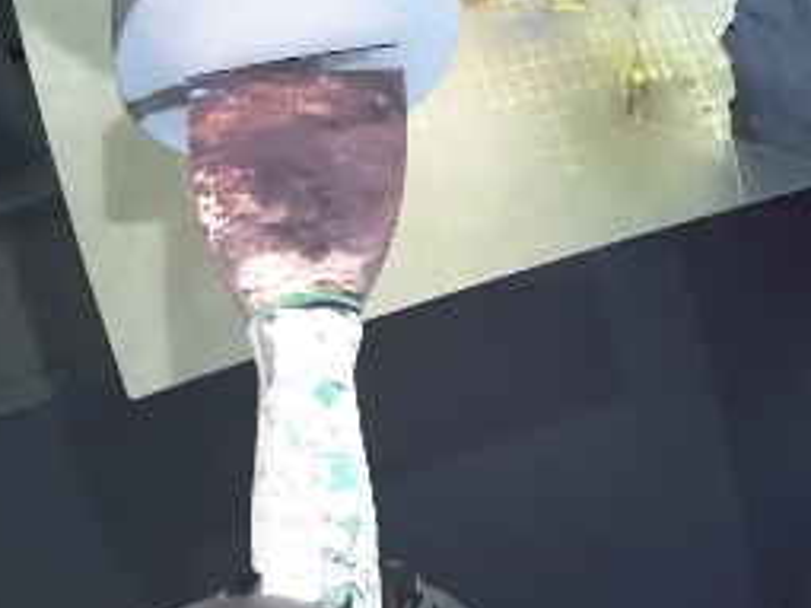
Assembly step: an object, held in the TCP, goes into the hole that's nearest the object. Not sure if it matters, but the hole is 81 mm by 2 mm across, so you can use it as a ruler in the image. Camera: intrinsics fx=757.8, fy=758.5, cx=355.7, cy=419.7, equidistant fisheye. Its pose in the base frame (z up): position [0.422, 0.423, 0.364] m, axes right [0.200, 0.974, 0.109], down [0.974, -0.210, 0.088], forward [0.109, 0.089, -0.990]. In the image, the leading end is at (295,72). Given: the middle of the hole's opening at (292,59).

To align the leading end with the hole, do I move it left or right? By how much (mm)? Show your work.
Leading end at (295,72), hole at (292,59)
Gap along the axis ≈ 7.0 mm
Pushed straight in, it lands at (292,59)
Its miss has a component of 0.2 px left
Scale that way ≈ 2.68 px/mm
Offset = 0.2 / 2.68 = 0.1 mm
So: Right, 0.1 mm

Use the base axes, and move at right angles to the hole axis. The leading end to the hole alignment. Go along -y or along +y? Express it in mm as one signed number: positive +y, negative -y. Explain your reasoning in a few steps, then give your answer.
Move right ≈ 0.1 mm, along [-0.05, 0.99, 0.12]
Move to the far side ≈ -0.2 mm, along [0.39, 0.13, -0.91]
y: 0.1 × 0.99 + -0.2 × 0.13 = 0.1 mm
So: 0.1

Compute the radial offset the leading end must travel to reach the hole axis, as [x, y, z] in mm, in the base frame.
[-0.1, 0.1, 0.2]

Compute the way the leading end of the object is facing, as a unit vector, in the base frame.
[-0.88, 0.16, -0.44]

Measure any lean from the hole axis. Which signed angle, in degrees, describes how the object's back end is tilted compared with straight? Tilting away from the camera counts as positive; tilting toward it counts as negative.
-5°

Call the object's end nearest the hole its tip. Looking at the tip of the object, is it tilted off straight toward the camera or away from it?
Away

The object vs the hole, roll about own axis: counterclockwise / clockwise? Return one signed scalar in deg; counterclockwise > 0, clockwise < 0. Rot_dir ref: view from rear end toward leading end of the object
1

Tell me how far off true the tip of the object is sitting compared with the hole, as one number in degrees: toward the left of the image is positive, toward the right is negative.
-9°

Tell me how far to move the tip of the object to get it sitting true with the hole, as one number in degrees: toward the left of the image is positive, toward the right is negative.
9°

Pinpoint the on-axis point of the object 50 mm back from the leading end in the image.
(299,173)

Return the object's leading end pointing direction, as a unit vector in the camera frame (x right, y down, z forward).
[-0.07, -0.93, 0.35]

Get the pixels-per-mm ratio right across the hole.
2.7

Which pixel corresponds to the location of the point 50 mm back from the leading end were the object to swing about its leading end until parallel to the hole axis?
(323,176)
